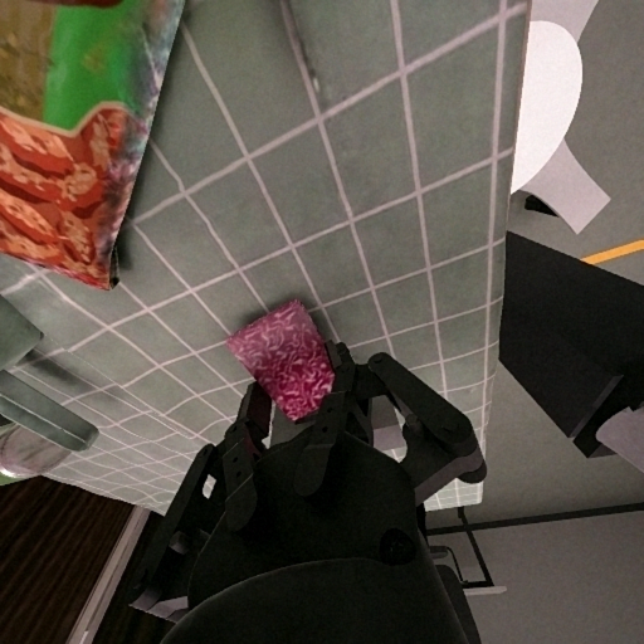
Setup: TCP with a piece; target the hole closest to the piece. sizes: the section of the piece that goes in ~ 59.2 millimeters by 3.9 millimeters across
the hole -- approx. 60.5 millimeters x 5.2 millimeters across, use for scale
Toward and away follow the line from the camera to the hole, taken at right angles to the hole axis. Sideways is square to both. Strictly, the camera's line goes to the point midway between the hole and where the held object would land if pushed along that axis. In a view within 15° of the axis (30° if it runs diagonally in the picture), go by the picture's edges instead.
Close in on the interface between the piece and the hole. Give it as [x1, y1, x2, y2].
[260, 280, 460, 480]
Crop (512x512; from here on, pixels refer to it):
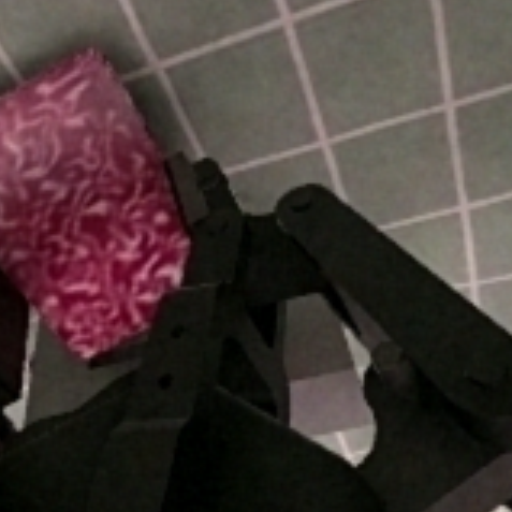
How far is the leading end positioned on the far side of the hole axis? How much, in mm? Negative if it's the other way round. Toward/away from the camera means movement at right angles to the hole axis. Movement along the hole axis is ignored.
6
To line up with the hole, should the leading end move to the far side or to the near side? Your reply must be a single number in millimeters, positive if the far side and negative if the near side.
-6
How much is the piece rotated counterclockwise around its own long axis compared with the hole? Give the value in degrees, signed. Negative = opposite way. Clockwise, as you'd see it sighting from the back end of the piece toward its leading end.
12
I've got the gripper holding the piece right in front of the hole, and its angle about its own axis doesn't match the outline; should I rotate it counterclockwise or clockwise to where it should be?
Rotate it 12° clockwise.
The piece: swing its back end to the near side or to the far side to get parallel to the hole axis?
near side
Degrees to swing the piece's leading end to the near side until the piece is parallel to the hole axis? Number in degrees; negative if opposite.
-14
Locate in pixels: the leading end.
[157, 317]
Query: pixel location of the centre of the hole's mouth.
[173, 342]
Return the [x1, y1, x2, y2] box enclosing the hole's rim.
[88, 313, 265, 370]
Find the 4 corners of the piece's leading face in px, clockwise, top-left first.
[85, 351], [231, 274], [234, 281], [86, 360]
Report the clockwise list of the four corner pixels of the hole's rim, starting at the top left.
[89, 355], [262, 313], [265, 328], [88, 370]
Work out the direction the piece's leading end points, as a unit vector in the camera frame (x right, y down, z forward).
[0.48, 0.79, 0.38]
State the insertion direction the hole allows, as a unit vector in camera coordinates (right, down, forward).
[0.36, 0.74, 0.57]
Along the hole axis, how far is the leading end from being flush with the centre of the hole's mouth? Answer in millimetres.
7 mm
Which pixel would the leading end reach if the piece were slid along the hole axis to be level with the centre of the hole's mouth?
[165, 329]
